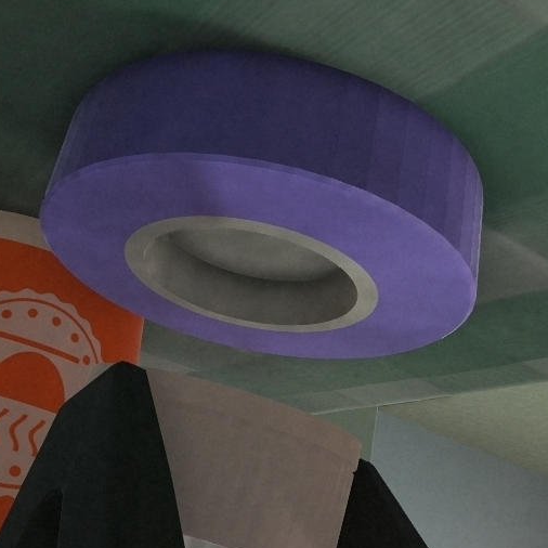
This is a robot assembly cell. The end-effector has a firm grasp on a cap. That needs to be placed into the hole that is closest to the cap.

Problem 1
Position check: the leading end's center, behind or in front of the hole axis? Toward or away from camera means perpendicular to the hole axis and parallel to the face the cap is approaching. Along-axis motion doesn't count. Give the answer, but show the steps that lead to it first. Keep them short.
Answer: Leading end at (223, 410), hole at (248, 282)
Gap along the axis ≈ 28.7 mm
Pushed straight in, it lands at (261, 229)
Its miss has a component of 54.4 px toward the viewer
Scale that way ≈ 2.61 px/mm
Offset = 54.4 / 2.61 = 20.8 mm
So: In front
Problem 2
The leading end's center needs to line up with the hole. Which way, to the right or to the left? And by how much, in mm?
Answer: Left, 0.4 mm
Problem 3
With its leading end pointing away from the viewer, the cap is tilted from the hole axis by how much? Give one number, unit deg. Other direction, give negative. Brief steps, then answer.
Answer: If it were straight, the cap would be seen about 77° from end-on
It's seen about 82° from end-on
Its rear end leans 82 - 77 = 5° away from the viewer, so its leading end points toward the viewer
So: -5
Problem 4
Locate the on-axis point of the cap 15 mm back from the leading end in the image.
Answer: (192, 521)
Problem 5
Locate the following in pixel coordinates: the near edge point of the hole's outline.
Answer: (258, 232)
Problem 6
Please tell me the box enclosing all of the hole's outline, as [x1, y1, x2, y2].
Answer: [143, 227, 357, 325]
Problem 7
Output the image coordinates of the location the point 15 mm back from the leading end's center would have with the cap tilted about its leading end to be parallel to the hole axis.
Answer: (199, 523)
